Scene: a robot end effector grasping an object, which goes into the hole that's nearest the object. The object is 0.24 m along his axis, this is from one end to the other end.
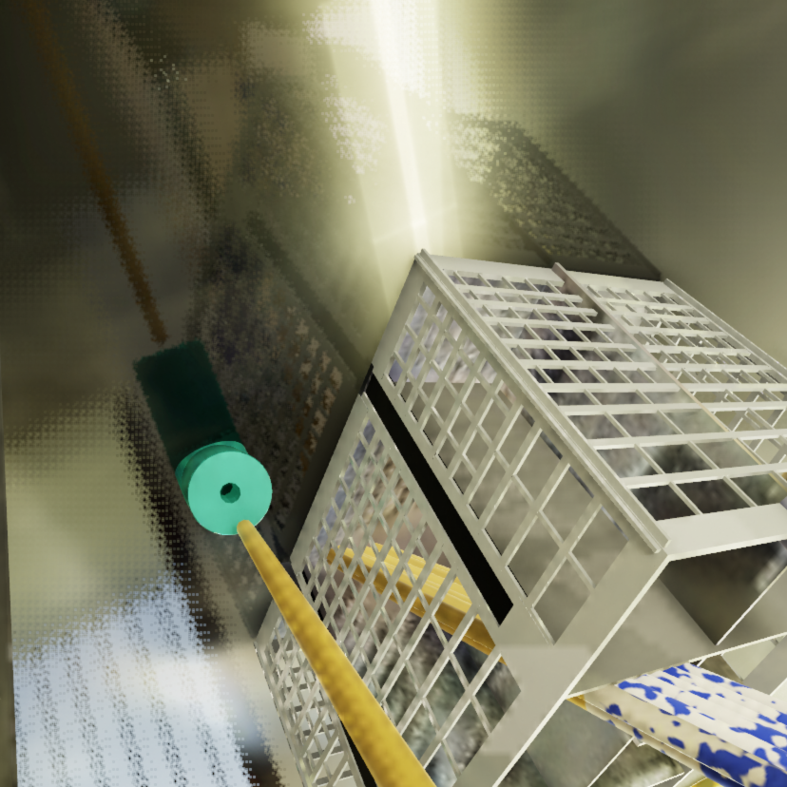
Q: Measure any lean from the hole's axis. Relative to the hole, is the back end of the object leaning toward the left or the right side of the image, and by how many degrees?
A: Toward the right side, 4 degrees
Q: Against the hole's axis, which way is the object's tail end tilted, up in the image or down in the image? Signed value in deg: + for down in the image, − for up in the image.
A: +8
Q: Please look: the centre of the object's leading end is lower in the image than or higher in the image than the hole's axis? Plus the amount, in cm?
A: lower, 0.94 cm
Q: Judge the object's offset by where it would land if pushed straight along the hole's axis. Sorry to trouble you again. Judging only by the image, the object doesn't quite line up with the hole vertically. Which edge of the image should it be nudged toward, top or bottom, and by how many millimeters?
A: Top, 9.4 mm
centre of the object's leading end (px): (244, 526)
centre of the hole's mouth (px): (230, 493)
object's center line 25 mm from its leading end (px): (261, 554)
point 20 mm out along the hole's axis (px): (238, 500)
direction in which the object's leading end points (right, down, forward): [-0.33, -0.12, 0.94]
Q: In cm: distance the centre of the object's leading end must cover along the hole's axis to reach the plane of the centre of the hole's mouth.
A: Can't tell exactly when looking along the axis: about 0.00 to 2.50 cm. A side view would settle it.
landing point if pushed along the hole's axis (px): (242, 524)
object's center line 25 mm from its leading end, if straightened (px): (255, 540)
